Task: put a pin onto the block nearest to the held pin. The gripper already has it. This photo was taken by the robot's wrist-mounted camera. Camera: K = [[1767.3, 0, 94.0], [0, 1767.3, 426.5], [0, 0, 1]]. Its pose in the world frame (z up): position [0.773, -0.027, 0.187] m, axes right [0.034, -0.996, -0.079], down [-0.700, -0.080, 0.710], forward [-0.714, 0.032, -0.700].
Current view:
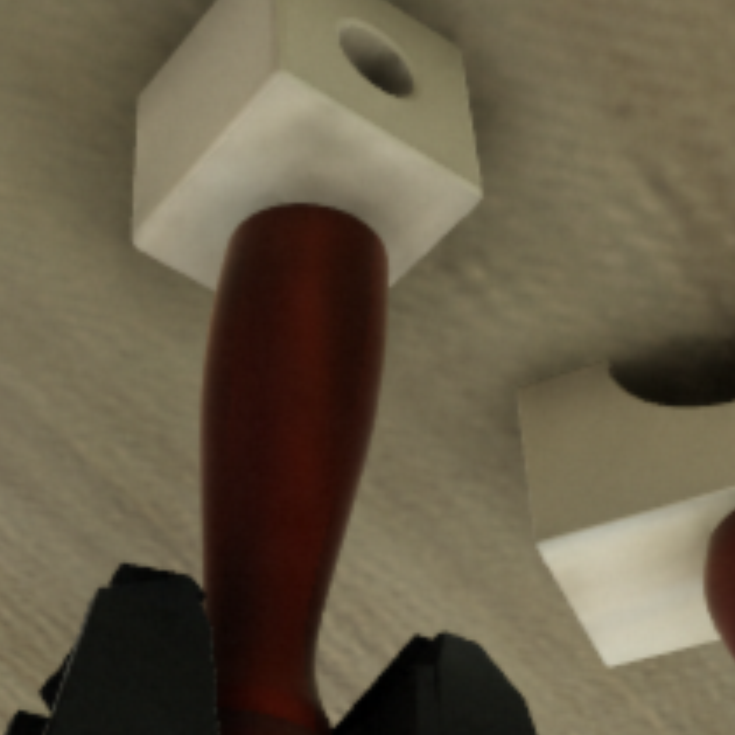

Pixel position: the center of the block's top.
(303, 225)
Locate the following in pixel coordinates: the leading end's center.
(307, 253)
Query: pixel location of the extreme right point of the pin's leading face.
(389, 258)
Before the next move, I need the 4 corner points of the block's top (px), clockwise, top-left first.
(279, 73), (488, 200), (324, 357), (126, 248)
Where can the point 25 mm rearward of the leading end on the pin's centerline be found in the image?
(283, 439)
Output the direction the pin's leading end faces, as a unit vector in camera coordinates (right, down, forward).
[0.16, -0.82, 0.54]
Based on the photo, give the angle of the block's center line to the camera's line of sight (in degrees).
38.8
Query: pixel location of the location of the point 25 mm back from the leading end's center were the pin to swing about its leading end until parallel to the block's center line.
(308, 412)
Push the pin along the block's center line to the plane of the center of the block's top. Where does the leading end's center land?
(307, 225)
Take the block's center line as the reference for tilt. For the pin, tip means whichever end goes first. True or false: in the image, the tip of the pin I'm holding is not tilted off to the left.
True
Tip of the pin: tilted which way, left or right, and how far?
5.9° to the right
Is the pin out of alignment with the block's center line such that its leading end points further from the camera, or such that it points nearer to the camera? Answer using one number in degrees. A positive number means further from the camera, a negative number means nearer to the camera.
-10.6
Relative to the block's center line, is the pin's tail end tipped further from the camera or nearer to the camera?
Further
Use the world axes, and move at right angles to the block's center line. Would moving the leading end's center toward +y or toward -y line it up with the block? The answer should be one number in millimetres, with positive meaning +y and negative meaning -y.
0
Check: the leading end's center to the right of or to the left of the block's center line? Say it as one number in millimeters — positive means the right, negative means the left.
0
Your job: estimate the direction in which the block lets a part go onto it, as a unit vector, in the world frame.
[0.00, 0.00, -1.00]
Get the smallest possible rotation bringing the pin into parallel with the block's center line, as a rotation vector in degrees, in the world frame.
[5, 11, 0]
